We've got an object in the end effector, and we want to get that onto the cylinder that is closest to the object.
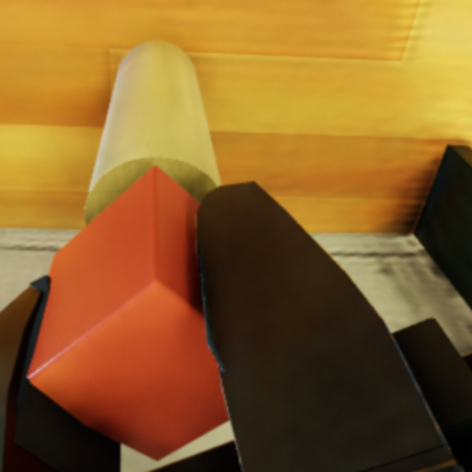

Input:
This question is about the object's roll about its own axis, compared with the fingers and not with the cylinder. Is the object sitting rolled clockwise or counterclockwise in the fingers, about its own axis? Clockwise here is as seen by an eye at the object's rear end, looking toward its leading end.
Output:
counterclockwise

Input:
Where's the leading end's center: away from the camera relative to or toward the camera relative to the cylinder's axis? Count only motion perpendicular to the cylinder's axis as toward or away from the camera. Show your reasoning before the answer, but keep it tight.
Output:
Leading end at [156, 253], cylinder at [156, 219]
Gap along the axis ≈ 4.7 mm
Pushed straight on, it lands at [156, 239]
Its miss has a component of 19.8 px away from the camera
Scale that way ≈ 3.87 px/mm
Offset = 19.8 / 3.87 = 5.1 mm
Answer: away

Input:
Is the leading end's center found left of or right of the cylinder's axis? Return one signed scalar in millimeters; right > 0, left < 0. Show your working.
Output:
Leading end at [156, 253], cylinder at [156, 219]
Gap along the axis ≈ 4.7 mm
Pushed straight on, it lands at [156, 239]
Its miss has a component of 0.9 px right
Scale that way ≈ 4.82 px/mm
Offset = 0.9 / 4.82 = 0.2 mm
Answer: 0.2

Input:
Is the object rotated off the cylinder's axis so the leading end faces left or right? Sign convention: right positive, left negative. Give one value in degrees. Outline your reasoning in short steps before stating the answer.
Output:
Leading end at [156, 253]
30 mm back along its center line: [156, 384]
If it were straight, that would be at [156, 385]
The difference has a component of 0.3 px left
At about 6.85 px/mm, that's 0.3 / 6.85 = 0.0 mm
Its rear end leans asin(0.0 / 30) = 0° that way
Answer: 0
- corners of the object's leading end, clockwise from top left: [52, 254], [155, 162], [258, 253], [158, 325]
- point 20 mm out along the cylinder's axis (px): [155, 288]
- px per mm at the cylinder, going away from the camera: 4.0
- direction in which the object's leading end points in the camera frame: [-0.03, -0.53, 0.85]
